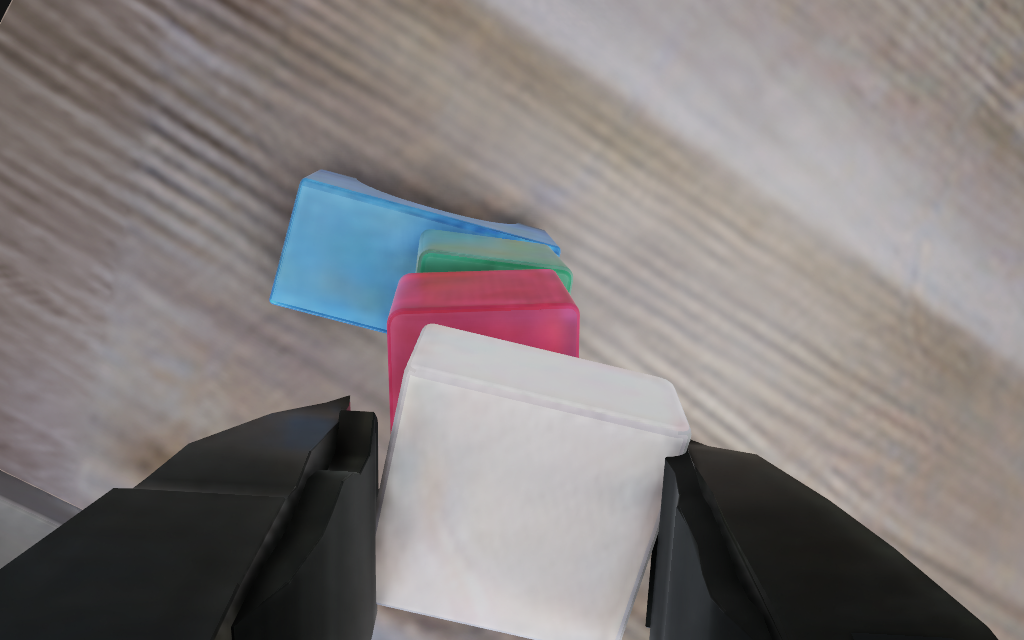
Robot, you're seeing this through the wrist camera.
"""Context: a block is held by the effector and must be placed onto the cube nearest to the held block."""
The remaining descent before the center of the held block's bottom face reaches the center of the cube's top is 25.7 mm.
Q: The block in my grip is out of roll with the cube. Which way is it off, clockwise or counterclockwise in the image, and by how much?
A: Clockwise, by 13.3°.

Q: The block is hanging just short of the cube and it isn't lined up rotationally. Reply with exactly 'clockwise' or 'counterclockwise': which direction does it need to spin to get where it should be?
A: counterclockwise

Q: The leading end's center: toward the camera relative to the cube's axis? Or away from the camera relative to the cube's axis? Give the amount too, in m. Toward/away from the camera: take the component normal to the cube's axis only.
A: Toward, 0.0015 m

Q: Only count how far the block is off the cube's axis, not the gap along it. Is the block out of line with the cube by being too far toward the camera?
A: Yes

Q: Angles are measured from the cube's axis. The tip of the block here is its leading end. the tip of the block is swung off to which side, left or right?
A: right

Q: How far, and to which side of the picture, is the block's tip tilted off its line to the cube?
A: 8.0° to the right

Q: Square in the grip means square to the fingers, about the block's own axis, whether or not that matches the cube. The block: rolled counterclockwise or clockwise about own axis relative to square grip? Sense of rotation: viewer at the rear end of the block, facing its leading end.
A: Clockwise

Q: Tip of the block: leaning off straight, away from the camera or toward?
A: Toward

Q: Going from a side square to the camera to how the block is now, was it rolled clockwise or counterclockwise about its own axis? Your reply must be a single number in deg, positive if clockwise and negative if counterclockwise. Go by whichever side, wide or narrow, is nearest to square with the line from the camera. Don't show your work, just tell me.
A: 10.6

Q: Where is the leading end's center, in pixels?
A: [521, 455]

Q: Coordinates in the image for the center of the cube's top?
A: [485, 402]

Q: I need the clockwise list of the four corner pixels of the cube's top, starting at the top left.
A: [385, 308], [581, 304], [577, 488], [392, 496]

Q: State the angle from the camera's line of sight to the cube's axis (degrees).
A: 20.0°

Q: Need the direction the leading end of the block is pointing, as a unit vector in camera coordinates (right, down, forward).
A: [0.04, -0.31, 0.95]

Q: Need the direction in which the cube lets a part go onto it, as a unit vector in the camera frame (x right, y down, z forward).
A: [-0.09, -0.24, 0.97]

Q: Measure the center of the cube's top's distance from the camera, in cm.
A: 12.6 cm

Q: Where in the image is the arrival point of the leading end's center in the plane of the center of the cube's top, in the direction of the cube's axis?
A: [504, 388]
